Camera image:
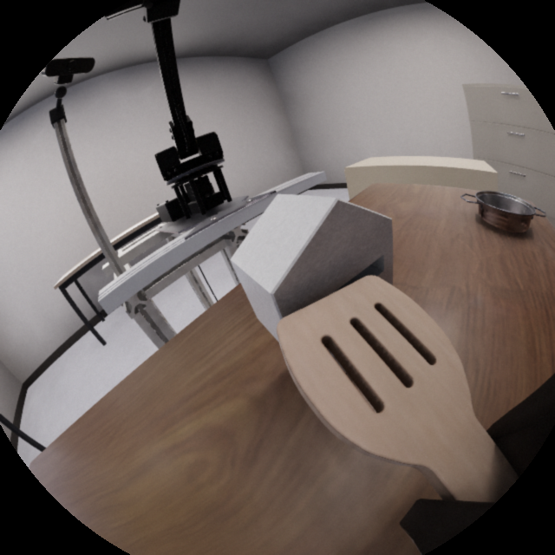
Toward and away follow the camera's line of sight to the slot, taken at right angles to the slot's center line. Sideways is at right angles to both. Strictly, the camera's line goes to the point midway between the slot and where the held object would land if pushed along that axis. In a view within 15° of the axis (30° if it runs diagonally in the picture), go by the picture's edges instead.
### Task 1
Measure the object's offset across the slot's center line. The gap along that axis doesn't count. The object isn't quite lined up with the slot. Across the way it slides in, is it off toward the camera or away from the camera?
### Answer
toward
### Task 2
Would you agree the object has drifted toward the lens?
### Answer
Yes
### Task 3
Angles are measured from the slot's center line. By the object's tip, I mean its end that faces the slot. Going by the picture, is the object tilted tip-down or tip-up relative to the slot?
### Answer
tip-up
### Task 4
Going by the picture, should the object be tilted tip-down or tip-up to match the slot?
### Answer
tip-down
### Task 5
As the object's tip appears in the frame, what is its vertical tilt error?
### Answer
Tip tilted up
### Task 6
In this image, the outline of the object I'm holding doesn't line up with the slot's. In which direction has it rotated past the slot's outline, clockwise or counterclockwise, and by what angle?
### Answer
Clockwise, 4°.
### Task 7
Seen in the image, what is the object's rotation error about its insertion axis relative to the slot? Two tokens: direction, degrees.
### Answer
clockwise 4
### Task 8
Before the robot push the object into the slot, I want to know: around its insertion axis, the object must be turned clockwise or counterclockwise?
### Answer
Counterclockwise
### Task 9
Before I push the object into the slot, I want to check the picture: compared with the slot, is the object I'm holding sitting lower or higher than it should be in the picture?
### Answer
lower
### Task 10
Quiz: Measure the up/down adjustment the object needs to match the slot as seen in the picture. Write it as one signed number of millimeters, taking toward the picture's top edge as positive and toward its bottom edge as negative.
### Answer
+7.7 mm
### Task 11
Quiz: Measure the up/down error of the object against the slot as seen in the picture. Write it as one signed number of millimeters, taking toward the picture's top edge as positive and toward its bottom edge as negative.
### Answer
-7.7 mm
